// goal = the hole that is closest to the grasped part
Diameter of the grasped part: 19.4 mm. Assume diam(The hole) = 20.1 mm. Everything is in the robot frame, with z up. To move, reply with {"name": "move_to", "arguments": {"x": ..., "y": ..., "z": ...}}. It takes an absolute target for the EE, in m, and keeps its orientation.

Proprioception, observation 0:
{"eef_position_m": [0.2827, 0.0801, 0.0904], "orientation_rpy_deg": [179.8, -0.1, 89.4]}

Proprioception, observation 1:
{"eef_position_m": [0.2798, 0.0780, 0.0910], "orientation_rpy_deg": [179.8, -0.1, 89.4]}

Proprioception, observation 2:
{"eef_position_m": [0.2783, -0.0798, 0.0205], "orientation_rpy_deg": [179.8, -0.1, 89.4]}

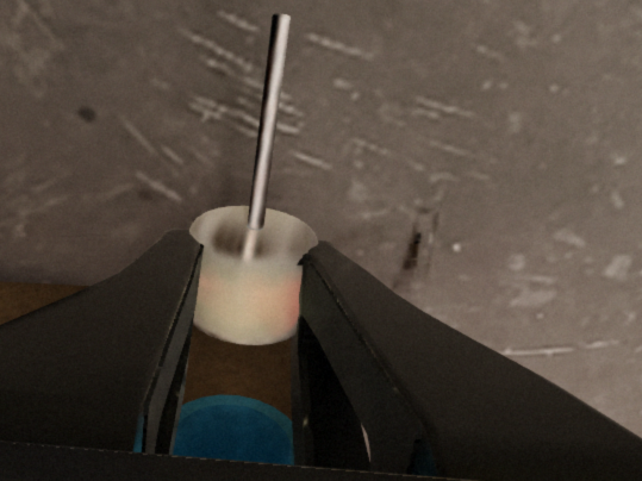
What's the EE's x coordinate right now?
0.2783
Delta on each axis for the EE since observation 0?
[-0.0044, -0.1599, -0.0699]
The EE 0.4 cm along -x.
{"name": "move_to", "arguments": {"x": 0.2743, "y": -0.0798, "z": 0.0205}}
